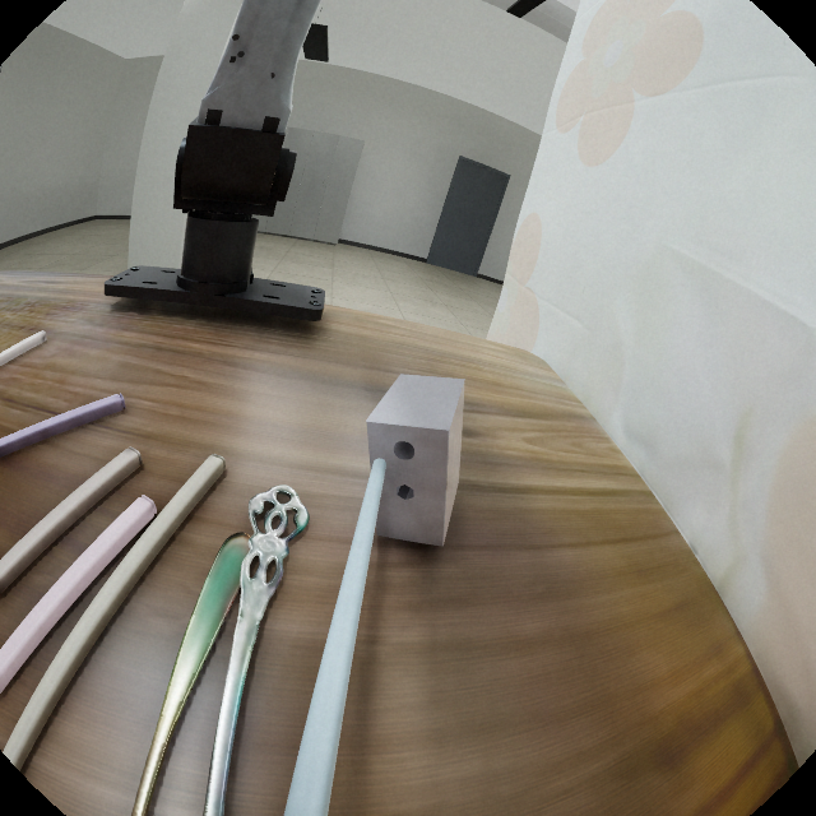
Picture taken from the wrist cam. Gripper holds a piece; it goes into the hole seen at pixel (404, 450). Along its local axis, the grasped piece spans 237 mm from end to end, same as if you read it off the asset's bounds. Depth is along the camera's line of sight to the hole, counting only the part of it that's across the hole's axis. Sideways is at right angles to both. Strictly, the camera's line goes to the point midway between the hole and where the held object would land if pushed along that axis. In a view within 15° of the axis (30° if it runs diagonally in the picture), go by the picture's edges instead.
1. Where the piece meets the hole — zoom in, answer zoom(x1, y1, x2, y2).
zoom(320, 410, 450, 540)
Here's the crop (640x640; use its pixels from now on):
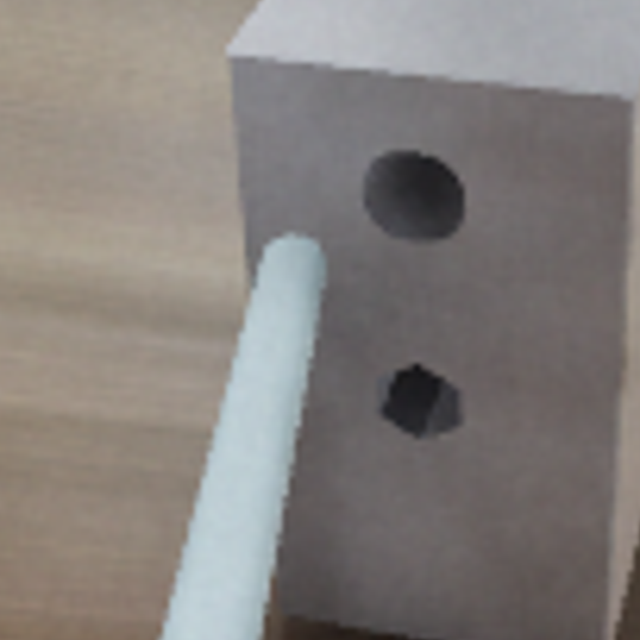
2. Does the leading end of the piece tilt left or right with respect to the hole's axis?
Left
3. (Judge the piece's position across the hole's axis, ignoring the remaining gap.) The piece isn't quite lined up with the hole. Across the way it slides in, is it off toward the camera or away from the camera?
away
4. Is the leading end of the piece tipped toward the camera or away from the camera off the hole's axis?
Away
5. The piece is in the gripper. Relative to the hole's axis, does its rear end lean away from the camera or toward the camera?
Toward
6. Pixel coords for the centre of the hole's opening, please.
(413, 197)
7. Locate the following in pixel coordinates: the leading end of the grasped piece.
(296, 255)
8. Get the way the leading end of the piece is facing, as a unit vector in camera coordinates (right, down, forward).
[0.06, -0.42, 0.91]
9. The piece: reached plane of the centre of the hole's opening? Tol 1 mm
No
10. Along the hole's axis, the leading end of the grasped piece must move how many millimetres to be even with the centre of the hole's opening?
4.6 mm
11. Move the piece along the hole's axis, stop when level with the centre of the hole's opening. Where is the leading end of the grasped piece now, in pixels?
(317, 217)
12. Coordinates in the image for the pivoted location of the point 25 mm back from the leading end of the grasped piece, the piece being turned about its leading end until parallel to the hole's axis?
(156, 506)
